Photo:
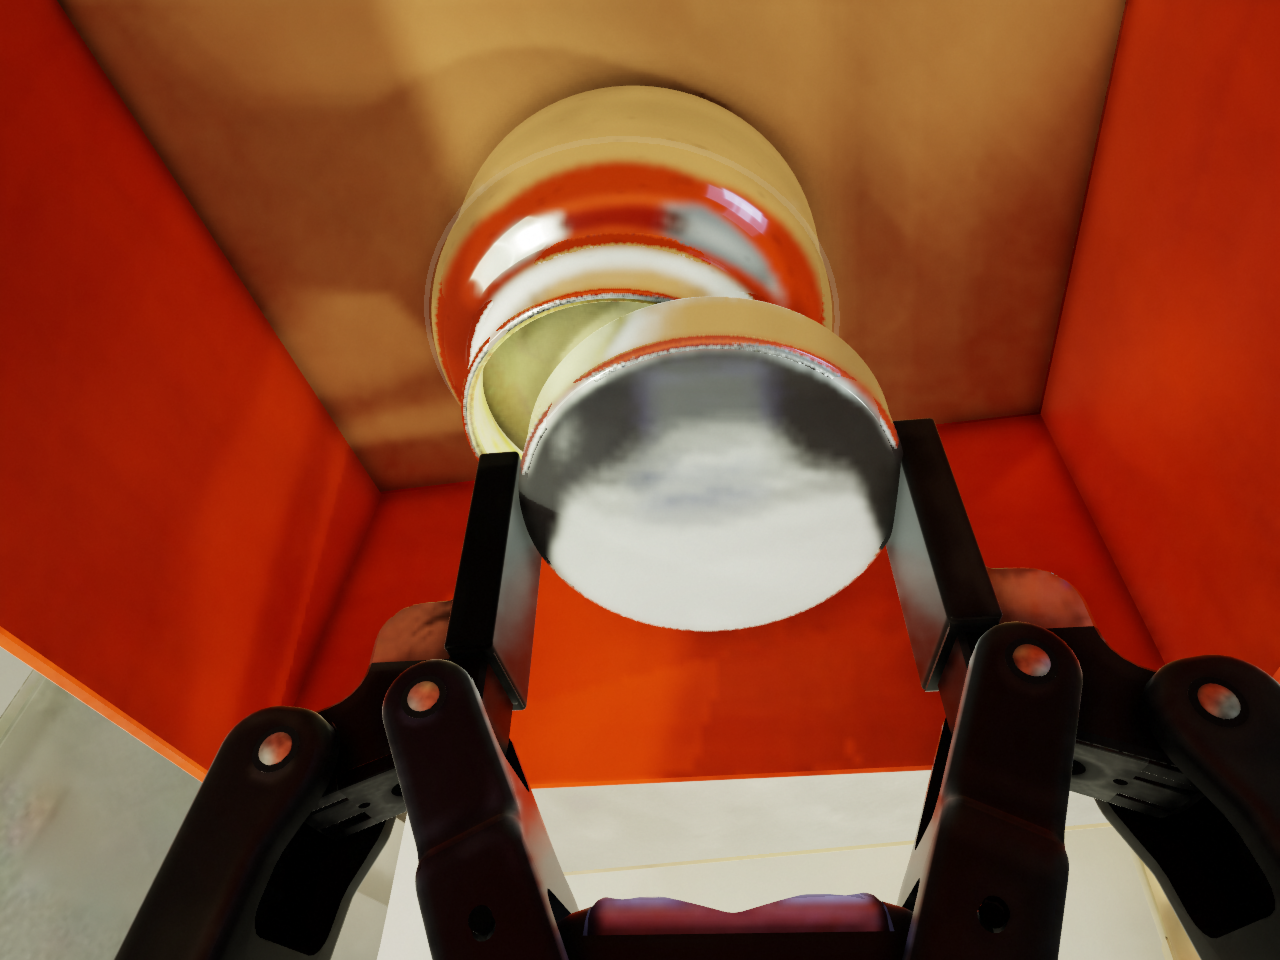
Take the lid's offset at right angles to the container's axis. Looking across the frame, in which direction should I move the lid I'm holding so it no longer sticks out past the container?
To the left.
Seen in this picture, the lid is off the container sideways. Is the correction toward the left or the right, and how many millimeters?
Toward the left, 15.1 mm
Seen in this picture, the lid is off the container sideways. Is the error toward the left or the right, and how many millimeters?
Toward the right, 15.1 mm
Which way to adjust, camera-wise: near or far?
Near.
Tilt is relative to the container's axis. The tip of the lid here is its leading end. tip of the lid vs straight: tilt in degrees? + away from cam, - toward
+6°
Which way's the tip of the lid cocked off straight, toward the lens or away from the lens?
Away
